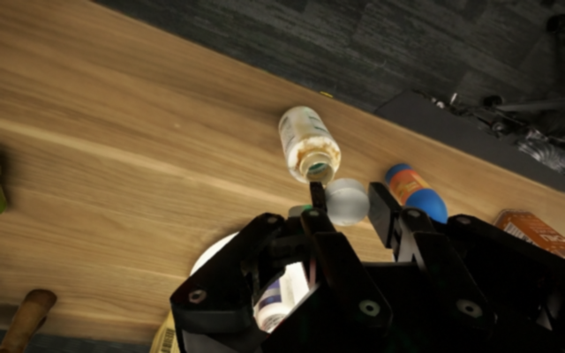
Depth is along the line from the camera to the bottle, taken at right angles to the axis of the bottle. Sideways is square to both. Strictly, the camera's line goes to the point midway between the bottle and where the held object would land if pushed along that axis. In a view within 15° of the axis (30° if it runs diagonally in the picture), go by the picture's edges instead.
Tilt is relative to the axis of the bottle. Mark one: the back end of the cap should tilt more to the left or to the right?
right
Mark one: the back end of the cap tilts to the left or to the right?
left
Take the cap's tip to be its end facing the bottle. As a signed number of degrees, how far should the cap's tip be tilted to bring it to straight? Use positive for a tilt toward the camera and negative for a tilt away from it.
+4°
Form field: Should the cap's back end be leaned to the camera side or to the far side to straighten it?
The back end should be leaned 4° to the far side.
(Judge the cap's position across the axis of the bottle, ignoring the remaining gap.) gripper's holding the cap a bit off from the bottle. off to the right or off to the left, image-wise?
to the right
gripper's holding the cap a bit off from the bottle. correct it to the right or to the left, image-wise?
to the left
